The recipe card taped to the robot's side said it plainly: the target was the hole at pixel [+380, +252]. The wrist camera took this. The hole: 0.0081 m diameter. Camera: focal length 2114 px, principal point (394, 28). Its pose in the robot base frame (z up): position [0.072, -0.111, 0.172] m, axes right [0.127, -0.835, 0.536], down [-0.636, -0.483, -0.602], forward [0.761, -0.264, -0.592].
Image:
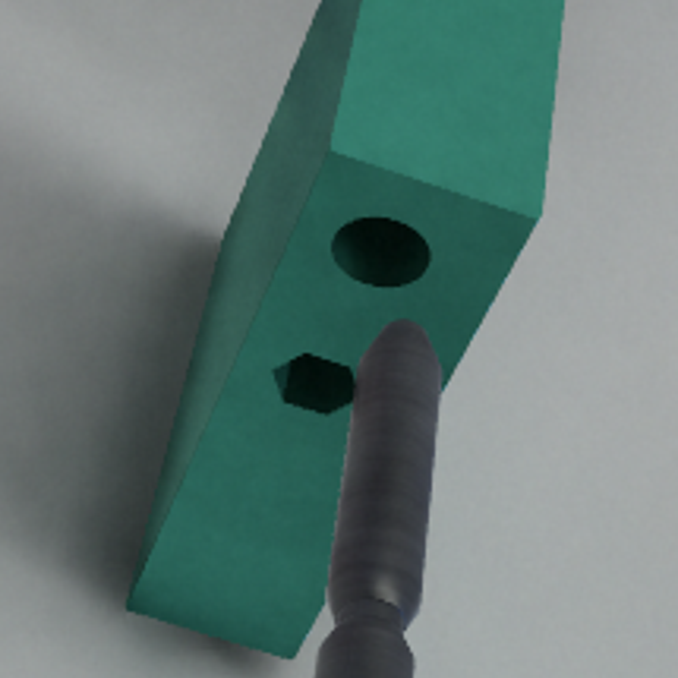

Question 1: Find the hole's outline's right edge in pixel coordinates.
(430, 261)
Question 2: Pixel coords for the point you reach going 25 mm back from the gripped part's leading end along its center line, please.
(372, 604)
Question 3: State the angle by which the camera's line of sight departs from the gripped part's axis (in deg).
42 deg
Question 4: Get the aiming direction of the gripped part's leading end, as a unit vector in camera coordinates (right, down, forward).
[0.08, -0.55, 0.83]
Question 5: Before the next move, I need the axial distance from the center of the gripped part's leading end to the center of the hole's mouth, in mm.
16.7 mm
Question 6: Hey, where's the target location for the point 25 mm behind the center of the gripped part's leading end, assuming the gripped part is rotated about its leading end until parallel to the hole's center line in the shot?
(355, 630)
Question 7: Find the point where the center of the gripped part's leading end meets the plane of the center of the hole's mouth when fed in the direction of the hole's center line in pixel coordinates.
(430, 174)
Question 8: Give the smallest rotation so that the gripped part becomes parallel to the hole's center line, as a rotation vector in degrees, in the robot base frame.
[0, -7, 1]
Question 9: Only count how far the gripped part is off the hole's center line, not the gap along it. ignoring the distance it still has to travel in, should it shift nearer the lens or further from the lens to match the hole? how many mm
further from the lens, 9.6 mm
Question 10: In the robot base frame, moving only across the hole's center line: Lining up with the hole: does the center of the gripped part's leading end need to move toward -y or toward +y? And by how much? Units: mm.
-y, 1.6 mm
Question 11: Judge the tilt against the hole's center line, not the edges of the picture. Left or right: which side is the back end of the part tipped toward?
Right
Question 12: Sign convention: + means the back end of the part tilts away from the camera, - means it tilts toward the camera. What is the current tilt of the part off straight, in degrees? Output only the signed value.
-6
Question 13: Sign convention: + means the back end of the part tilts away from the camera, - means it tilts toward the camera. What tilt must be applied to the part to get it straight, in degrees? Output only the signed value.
+6
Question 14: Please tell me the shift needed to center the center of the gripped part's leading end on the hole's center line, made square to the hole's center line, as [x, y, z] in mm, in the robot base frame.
[0.0, -1.6, -9.9]
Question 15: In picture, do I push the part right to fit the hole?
No
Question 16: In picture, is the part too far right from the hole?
Yes
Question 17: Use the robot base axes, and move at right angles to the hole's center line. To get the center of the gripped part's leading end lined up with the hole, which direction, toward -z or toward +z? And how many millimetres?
-z, 9.9 mm
